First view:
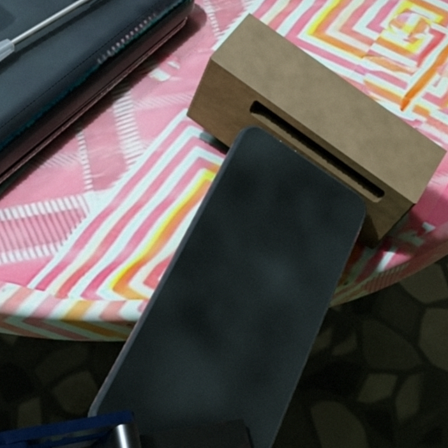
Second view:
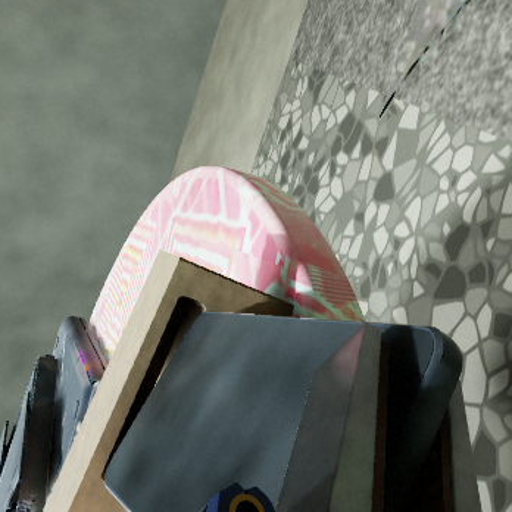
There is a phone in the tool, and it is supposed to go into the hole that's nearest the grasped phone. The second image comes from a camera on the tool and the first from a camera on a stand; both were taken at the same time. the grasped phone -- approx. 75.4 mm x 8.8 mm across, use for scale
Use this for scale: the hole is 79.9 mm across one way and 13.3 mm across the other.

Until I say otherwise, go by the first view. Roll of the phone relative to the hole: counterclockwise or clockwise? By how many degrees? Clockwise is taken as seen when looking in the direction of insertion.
clockwise, 11 degrees
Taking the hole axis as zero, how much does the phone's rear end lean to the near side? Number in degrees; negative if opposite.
0
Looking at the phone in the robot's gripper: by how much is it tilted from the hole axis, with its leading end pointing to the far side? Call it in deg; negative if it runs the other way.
0
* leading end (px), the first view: [307, 162]
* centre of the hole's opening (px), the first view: [315, 151]
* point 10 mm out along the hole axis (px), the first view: [305, 165]
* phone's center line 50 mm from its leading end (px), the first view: [268, 245]
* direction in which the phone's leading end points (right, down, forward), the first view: [0.40, -0.68, 0.61]
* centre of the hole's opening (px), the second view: [155, 389]
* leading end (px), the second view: [159, 395]
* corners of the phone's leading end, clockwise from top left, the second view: [194, 317], [210, 327], [121, 479], [103, 470]
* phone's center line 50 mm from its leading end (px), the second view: [202, 414]
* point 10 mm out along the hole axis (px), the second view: [160, 396]
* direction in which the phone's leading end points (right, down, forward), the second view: [-0.47, 0.13, 0.88]
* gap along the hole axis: 8.3 mm
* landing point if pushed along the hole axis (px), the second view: [155, 389]
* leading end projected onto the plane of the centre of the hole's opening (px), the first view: [315, 151]
